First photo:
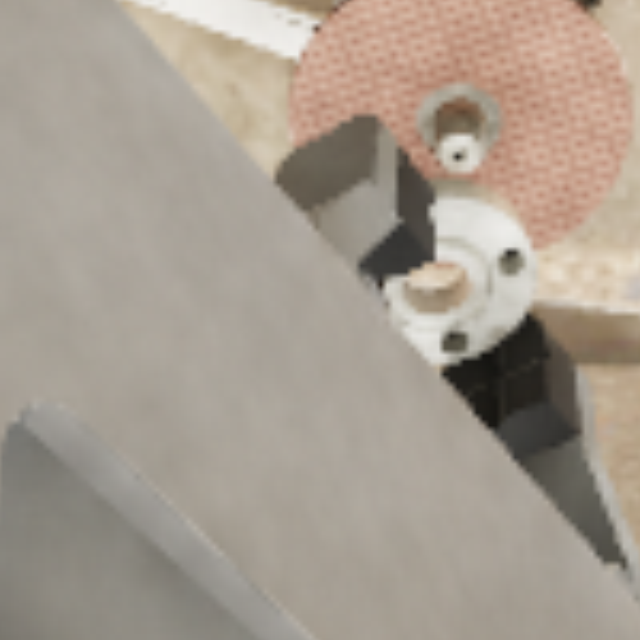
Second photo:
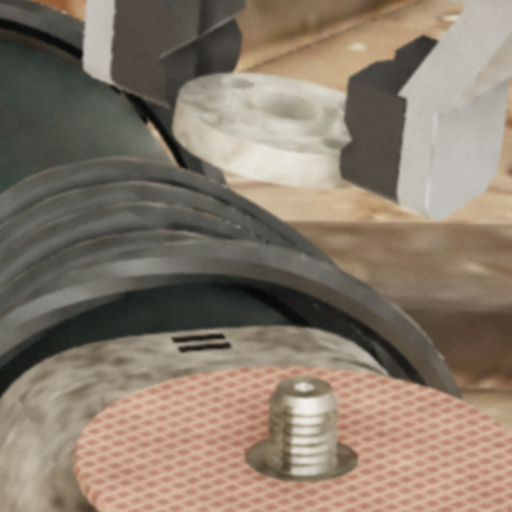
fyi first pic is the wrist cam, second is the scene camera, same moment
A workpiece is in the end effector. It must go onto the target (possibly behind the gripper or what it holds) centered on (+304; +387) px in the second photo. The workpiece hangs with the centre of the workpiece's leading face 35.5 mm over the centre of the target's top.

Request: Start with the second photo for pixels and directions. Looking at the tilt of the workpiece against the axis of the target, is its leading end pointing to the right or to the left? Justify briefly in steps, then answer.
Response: Leading end at [279, 146]
10 mm back along its center line: [293, 78]
If it were straight, that would be at [282, 78]
The difference has a component of 10.9 px to the right
At about 7.36 px/mm, that's 10.9 / 7.36 = 1.5 mm
Its rear end leans asin(1.5 / 10) = 9° that way, so its leading end points to the left
=> left

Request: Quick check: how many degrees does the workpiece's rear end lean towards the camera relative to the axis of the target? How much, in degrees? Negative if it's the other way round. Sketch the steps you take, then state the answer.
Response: Leading end at [279, 146]
10 mm back along its center line: [293, 78]
If it were straight, that would be at [282, 78]
The difference has a component of 0.6 px further from the camera
At about 2.57 px/mm, that's 0.6 / 2.57 = 0.2 mm
Its rear end leans asin(0.2 / 10) = 1° that way, so its leading end points nearer to the camera
=> -1
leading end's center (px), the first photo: [432, 262]
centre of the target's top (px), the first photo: [459, 153]
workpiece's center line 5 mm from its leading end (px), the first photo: [436, 283]
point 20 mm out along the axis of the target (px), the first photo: [459, 217]
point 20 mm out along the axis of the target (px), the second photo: [309, 254]
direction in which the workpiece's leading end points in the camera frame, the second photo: [-0.18, 0.92, 0.36]
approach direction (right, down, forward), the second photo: [-0.03, 0.92, 0.38]
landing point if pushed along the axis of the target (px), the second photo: [271, 384]
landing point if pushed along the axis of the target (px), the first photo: [436, 141]
